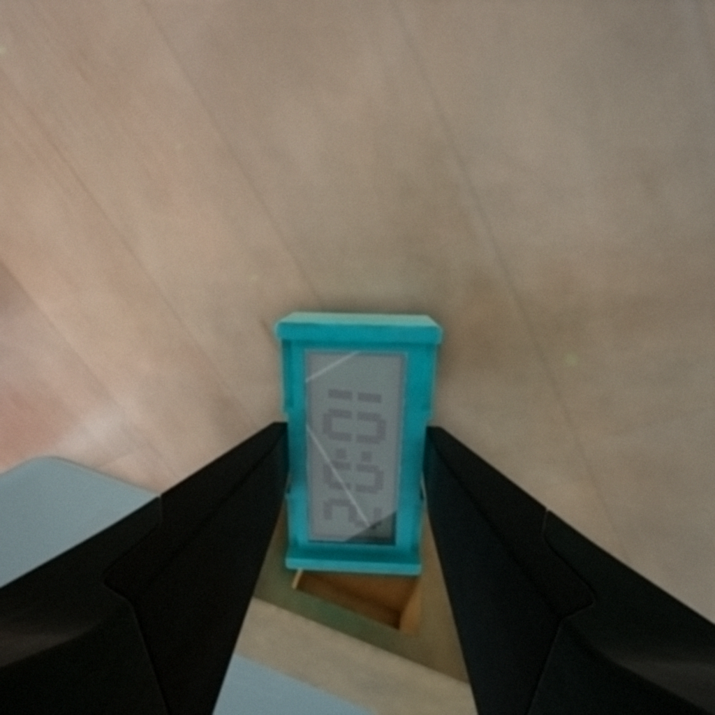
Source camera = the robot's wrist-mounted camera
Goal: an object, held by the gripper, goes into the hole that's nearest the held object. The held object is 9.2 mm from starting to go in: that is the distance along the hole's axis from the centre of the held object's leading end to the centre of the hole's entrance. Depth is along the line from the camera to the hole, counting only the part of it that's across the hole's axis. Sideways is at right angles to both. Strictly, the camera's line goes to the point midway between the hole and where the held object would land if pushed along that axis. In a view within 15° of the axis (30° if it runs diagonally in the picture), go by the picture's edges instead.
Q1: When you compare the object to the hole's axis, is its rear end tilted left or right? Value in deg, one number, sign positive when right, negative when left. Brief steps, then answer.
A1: Leading end at (354, 546)
50 mm back along its center line: (358, 371)
If it were straight, that would be at (411, 393)
The difference has a component of 60.0 px left
At about 4.51 px/mm, that's 60.0 / 4.51 = 13.3 mm
Its rear end leans asin(13.3 / 50) = 15° that way, so its leading end points right
Answer: -15

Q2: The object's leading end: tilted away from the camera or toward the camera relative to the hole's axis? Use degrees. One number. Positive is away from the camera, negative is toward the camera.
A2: -5

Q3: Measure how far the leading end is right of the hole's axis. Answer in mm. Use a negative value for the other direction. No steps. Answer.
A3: -4.9

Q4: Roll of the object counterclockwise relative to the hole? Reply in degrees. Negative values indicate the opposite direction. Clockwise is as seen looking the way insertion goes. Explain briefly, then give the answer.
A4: Across its leading end, its midline runs from (293, 543) to (416, 549)
Matched to the hole, that would run from (295, 536) to (416, 557)
So it's rolled about 9° counterclockwise
Answer: 9

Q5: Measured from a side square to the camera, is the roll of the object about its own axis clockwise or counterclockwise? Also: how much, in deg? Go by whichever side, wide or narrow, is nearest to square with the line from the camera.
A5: clockwise, 2°

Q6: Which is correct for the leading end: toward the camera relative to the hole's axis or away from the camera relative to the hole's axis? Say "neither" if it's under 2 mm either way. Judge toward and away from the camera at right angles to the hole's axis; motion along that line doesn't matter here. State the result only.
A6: neither

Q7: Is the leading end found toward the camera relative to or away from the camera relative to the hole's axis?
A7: away
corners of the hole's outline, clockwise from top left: (312, 532), (421, 573), (419, 638), (291, 587)
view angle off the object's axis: 45°
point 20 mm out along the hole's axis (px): (380, 532)
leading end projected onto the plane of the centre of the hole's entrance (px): (346, 567)
